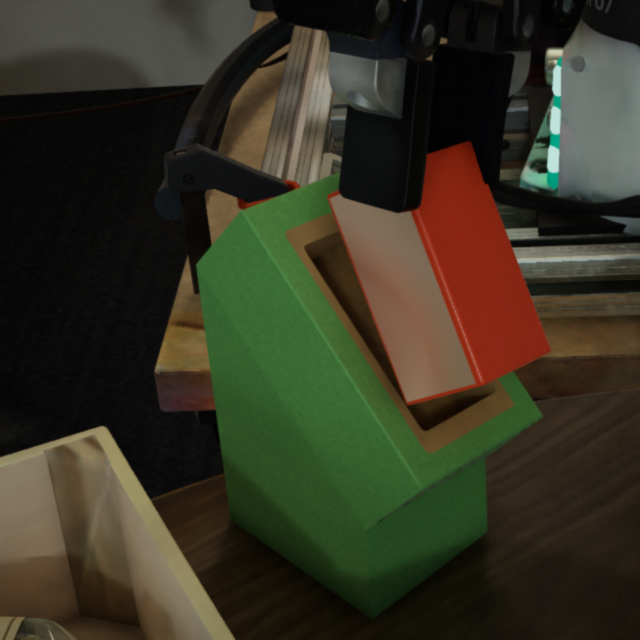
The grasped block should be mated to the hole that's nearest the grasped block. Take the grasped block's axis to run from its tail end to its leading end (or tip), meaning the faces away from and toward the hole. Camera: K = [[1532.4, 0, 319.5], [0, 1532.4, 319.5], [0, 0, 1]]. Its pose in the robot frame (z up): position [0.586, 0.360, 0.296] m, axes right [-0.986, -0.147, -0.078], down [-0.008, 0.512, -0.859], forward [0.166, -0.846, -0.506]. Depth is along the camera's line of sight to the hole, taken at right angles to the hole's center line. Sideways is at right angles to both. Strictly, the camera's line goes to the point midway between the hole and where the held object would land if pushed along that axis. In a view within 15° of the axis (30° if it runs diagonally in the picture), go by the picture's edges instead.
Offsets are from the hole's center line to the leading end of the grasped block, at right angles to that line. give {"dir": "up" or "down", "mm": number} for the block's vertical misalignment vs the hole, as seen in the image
{"dir": "up", "mm": 6.4}
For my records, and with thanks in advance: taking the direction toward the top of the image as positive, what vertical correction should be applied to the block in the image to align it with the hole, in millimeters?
-6.4 mm
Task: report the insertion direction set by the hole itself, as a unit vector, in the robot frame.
[0.58, -0.35, -0.74]
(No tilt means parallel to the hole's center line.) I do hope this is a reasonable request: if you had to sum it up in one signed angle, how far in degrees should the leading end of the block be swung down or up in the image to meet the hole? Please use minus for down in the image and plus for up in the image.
-16.1°
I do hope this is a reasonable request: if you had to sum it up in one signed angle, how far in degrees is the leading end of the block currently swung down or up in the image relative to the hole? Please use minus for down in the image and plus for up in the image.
+16.1°
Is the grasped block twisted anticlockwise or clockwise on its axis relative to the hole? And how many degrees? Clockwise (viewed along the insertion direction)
clockwise, 2.2°
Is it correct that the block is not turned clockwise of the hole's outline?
No
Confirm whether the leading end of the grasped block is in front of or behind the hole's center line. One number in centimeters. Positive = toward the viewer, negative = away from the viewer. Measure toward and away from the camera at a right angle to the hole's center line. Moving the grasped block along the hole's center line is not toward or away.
0.06
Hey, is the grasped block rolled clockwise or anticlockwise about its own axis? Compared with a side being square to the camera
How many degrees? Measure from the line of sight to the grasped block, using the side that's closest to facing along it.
anticlockwise, 1.4°
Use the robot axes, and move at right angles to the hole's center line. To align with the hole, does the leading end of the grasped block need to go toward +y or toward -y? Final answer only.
+y
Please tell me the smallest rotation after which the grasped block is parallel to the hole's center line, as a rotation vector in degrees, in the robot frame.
[8, 14, 0]
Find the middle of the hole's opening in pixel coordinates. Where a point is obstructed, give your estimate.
[400, 319]
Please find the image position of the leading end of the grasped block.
[401, 286]
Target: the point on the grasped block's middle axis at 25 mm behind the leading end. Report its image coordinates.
[465, 263]
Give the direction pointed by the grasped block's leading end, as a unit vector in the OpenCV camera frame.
[-0.62, 0.22, 0.75]
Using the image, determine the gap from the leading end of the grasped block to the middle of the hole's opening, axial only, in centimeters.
0.98 cm
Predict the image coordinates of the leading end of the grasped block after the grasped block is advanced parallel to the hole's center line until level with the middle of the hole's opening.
[383, 303]
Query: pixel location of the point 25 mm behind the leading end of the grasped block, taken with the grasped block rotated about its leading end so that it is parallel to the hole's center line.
[449, 241]
